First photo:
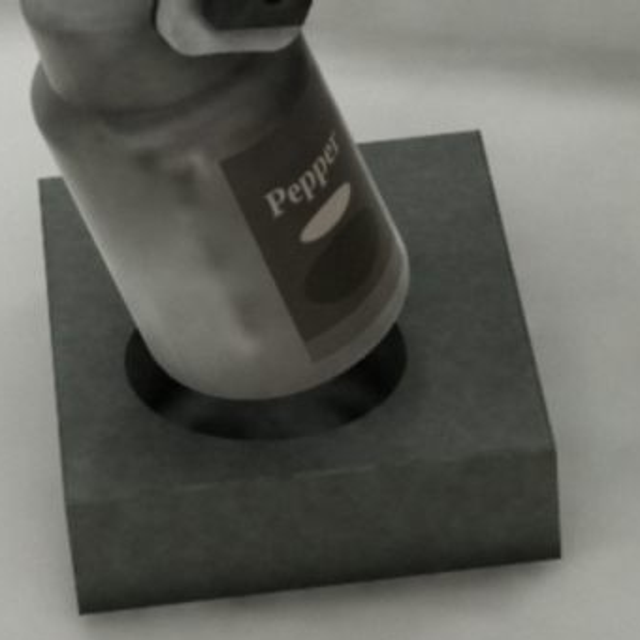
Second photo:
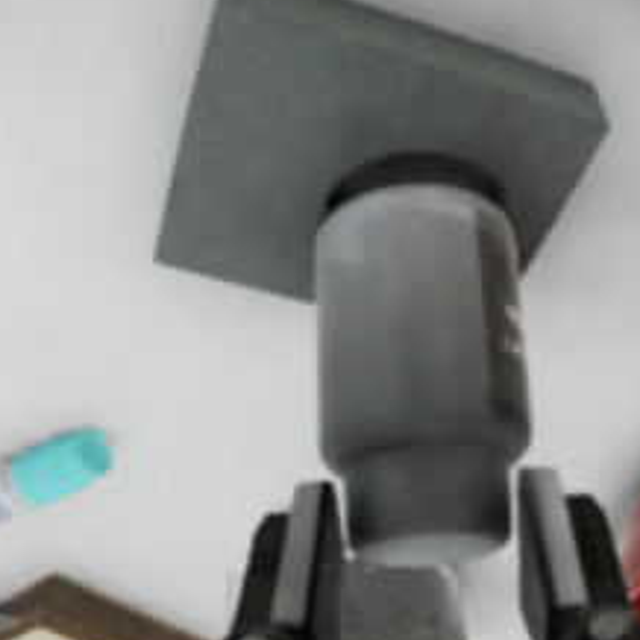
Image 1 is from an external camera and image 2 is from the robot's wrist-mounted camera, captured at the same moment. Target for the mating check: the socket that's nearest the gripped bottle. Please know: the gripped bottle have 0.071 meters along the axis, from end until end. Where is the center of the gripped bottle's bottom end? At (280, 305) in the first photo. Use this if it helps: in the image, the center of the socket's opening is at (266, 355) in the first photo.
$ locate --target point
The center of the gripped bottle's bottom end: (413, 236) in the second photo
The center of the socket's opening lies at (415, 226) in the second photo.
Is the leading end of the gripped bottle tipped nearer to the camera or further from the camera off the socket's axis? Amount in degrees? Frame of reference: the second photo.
16° nearer

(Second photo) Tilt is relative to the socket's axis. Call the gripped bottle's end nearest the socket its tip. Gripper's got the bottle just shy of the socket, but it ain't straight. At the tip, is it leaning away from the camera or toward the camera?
Toward

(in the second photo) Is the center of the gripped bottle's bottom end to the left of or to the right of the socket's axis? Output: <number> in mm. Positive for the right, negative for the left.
-0.4

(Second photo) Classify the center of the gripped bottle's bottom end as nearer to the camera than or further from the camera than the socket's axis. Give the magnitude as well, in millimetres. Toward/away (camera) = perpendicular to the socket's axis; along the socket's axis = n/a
3.3 mm nearer

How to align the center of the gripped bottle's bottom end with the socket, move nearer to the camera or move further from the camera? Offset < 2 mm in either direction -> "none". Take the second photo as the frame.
Further
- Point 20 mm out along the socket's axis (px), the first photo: (255, 248)
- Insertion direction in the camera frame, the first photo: [0.05, 0.80, 0.59]
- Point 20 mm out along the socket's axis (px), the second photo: (417, 283)
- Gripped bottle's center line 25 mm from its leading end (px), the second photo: (419, 334)
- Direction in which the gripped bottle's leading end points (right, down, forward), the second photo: [-0.06, -0.83, 0.56]
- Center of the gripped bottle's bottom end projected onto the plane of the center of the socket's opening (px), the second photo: (412, 215)
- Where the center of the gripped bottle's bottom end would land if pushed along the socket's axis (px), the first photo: (284, 347)

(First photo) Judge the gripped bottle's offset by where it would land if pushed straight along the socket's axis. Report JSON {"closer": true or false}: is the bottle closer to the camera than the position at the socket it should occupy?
{"closer": false}

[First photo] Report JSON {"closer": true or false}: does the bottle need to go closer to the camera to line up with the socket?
{"closer": true}

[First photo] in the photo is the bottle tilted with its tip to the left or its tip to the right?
right

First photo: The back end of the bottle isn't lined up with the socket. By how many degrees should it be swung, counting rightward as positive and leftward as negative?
+14°
